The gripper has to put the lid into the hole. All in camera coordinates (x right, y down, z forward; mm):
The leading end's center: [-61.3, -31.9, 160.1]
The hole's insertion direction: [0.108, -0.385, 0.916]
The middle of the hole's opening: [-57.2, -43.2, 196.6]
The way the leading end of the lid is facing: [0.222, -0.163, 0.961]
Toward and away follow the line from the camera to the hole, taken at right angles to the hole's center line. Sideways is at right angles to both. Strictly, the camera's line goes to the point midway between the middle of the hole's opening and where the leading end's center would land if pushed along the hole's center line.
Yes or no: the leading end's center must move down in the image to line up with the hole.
yes
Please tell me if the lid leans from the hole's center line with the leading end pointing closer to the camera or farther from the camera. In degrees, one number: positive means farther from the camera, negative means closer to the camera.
-1
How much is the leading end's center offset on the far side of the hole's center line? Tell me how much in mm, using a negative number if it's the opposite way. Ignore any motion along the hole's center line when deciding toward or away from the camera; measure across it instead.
-1
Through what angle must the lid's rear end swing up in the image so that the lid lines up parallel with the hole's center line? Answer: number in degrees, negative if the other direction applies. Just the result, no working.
-15
